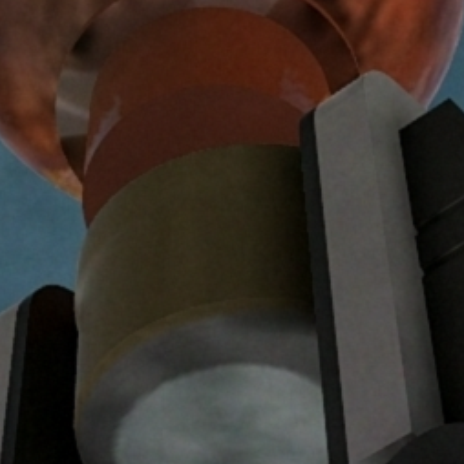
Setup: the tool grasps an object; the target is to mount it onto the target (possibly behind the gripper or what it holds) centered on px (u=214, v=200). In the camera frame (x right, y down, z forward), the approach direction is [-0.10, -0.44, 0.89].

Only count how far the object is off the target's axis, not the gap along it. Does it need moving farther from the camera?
Yes.
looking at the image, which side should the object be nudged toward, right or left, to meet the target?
left
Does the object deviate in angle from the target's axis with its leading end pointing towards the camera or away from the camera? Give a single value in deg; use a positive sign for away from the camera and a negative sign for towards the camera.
-11.9
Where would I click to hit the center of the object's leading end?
(256, 273)
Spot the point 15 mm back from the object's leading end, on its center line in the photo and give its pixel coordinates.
(260, 410)
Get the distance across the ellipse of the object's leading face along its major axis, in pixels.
355 px
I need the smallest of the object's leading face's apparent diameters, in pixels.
247 px
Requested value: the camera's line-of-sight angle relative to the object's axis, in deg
46.4°
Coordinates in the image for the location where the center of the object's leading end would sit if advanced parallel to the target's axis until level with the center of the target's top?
(249, 182)
